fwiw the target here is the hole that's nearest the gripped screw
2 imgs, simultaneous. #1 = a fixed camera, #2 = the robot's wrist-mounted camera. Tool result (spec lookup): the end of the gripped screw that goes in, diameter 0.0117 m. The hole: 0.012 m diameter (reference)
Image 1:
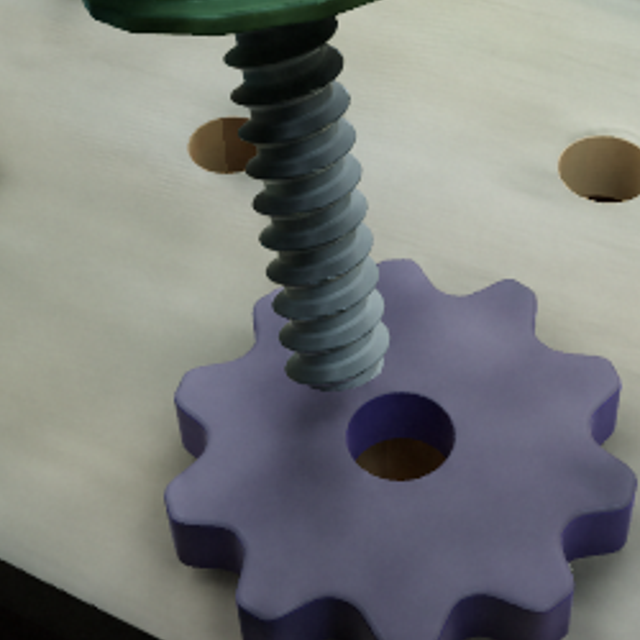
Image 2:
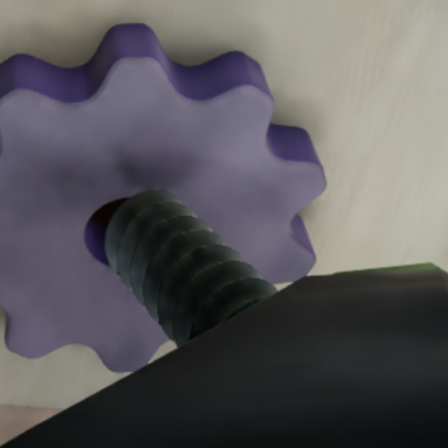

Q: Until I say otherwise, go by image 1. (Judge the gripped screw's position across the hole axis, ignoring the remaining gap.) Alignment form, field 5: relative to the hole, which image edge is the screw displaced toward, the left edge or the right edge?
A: Left edge

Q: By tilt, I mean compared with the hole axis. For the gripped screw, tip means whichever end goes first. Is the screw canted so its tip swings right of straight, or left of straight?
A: Right

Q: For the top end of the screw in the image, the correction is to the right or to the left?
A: right

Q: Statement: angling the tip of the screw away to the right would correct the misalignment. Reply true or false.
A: false

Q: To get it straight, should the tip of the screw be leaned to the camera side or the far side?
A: Lean it 19.9° to the far side.

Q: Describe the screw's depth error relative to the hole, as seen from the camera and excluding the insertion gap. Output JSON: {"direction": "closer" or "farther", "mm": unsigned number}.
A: {"direction": "farther", "mm": 3.3}

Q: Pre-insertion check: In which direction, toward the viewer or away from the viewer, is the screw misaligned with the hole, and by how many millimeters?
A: Away from the viewer, 3.3 mm
